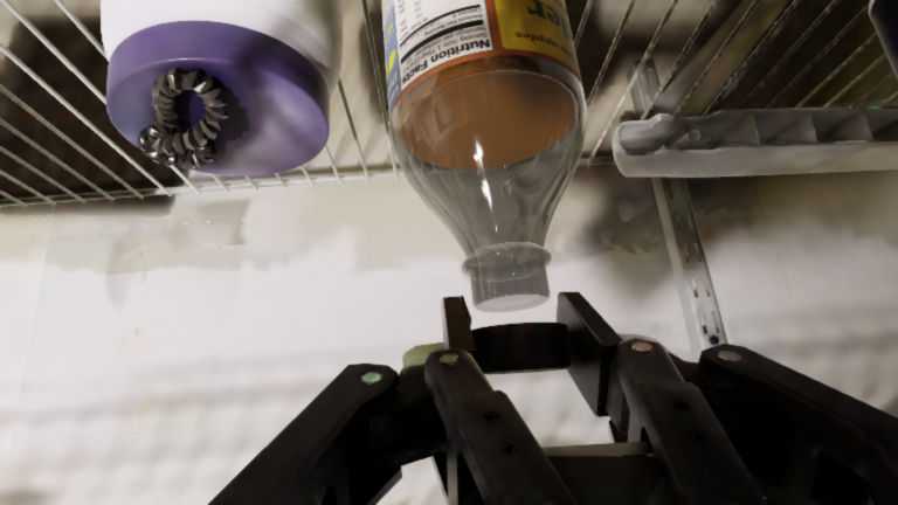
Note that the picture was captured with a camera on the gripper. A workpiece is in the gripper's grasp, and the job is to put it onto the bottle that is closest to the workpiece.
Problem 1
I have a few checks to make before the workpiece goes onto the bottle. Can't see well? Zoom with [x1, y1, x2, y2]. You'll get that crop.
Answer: [440, 250, 580, 390]
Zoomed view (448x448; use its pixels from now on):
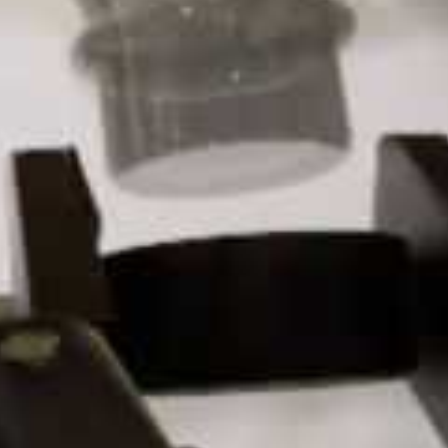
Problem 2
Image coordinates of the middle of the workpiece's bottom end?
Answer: (248, 251)
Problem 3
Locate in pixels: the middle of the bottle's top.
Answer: (229, 173)
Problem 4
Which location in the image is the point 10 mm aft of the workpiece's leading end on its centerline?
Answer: (257, 357)
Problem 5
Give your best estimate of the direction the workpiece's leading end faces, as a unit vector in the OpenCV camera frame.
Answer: [-0.06, -0.96, 0.26]
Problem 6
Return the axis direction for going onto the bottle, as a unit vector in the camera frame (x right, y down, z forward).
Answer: [-0.08, -0.94, 0.33]
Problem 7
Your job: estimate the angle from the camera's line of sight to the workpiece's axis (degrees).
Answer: 84°
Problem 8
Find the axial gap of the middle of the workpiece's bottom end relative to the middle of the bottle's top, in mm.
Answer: 8.6 mm
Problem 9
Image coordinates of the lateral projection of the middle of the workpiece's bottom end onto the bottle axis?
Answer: (239, 259)
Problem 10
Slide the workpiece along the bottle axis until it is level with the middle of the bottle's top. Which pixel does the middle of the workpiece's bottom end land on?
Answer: (237, 164)
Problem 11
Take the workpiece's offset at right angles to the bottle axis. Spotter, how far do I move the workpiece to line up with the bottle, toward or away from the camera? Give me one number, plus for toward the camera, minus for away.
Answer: -3.4 mm
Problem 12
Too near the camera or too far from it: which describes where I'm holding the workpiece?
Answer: Too near the camera.
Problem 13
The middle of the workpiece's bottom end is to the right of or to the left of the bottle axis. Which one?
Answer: Right
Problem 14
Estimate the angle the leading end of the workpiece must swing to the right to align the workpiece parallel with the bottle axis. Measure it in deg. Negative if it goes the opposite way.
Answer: -2
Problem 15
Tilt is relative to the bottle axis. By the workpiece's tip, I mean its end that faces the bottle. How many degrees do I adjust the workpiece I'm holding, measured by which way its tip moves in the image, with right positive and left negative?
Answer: -2°
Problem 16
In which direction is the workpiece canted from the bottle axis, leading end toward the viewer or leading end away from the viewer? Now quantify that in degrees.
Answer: Toward, 4°
